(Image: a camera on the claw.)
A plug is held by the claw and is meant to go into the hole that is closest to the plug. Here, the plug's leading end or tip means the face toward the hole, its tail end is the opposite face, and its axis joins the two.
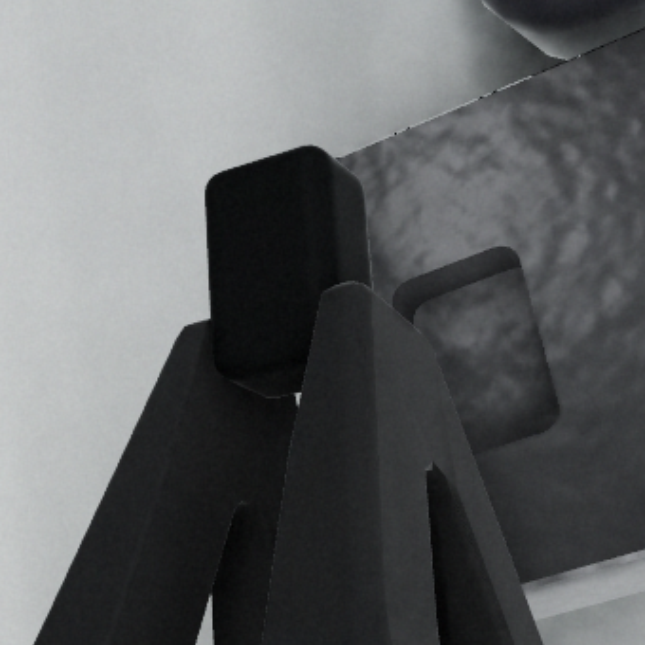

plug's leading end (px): (317, 290)
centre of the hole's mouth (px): (471, 352)
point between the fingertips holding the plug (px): (305, 328)
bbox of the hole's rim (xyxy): [388, 239, 564, 469]
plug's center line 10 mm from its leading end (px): (261, 255)
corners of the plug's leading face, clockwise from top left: (254, 210), (369, 176), (387, 379), (265, 405)
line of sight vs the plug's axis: 33°
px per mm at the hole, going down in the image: 8.8
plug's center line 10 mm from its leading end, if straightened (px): (264, 246)
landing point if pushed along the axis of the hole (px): (440, 394)
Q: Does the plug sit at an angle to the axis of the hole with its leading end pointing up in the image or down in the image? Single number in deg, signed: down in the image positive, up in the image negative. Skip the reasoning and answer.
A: -4
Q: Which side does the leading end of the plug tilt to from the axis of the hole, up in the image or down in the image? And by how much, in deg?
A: up, 4°
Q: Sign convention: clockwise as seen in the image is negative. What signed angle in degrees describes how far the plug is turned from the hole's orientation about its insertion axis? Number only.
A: -8
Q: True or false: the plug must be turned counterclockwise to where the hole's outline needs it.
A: True
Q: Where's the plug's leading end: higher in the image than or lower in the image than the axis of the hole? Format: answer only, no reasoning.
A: lower
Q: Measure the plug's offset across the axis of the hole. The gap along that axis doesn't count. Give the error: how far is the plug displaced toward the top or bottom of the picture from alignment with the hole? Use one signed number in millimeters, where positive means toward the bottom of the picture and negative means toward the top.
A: +4.0 mm
